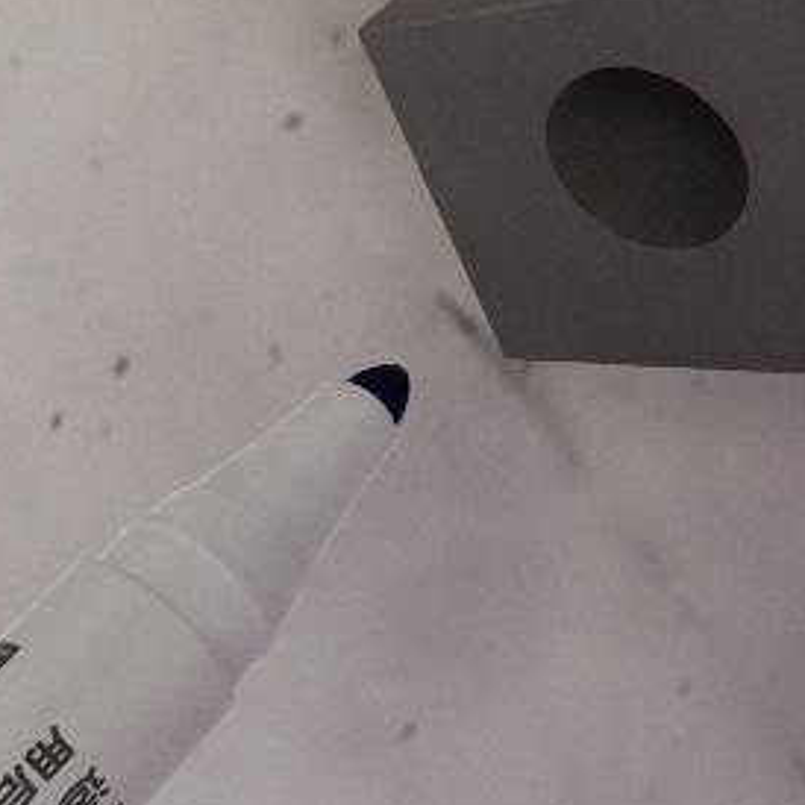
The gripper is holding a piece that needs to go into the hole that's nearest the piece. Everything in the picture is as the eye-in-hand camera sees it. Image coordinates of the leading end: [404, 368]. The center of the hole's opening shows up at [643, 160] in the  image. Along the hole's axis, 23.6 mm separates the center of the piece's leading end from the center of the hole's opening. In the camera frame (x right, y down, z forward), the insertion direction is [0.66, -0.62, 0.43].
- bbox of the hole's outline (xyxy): [546, 67, 747, 248]
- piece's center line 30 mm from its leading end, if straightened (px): [121, 673]
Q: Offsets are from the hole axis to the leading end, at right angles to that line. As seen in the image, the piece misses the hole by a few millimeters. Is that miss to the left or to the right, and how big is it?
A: To the left, 2 mm
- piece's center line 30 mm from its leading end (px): [119, 672]
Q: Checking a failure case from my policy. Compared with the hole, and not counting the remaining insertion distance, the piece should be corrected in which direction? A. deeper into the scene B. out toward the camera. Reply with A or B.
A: B
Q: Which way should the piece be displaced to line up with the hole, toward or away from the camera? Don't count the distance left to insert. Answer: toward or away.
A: toward
